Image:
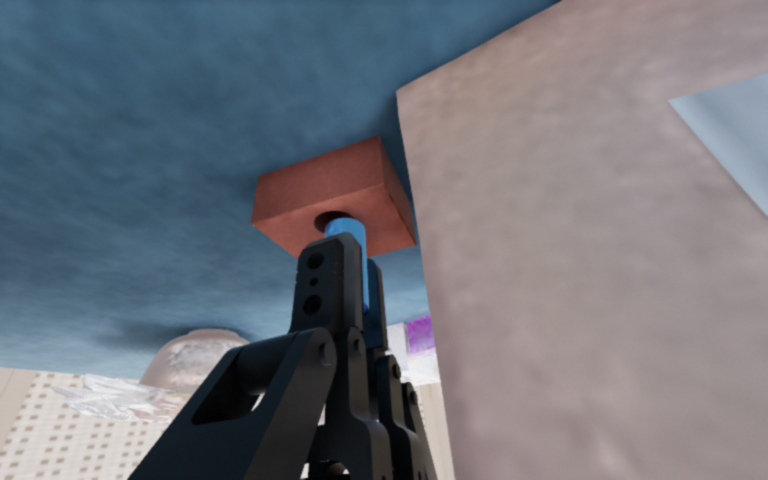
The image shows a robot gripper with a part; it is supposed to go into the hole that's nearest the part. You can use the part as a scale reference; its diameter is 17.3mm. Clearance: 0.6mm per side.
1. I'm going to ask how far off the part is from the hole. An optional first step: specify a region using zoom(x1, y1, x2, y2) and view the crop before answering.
zoom(280, 170, 410, 300)
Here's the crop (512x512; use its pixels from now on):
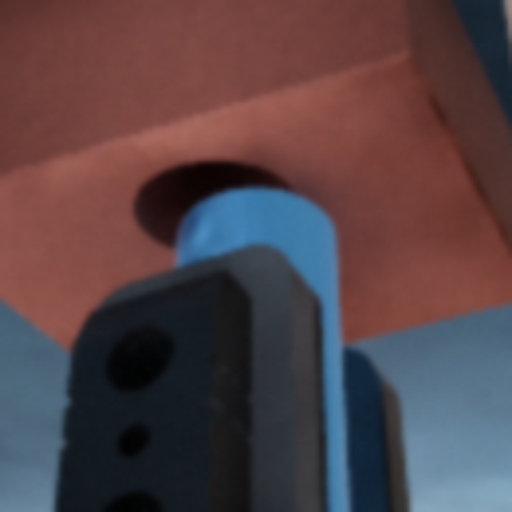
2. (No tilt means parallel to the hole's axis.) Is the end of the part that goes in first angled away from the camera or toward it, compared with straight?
away
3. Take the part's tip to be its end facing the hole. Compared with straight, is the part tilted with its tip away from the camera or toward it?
It's tilted with its tip away from the camera.
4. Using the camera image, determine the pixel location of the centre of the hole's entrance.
(217, 210)
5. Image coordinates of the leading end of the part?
(257, 237)
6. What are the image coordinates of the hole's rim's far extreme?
(219, 255)
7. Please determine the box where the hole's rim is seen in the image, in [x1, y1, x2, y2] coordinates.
[133, 160, 300, 255]
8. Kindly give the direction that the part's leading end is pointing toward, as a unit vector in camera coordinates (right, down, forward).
[-0.07, -0.80, 0.60]
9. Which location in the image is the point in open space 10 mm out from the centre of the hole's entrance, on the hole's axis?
(218, 287)
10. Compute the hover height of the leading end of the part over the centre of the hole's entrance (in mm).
3.6 mm
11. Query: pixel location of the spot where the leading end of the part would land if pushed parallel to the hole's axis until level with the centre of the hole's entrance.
(256, 210)
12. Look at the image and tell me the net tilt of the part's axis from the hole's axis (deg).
5°
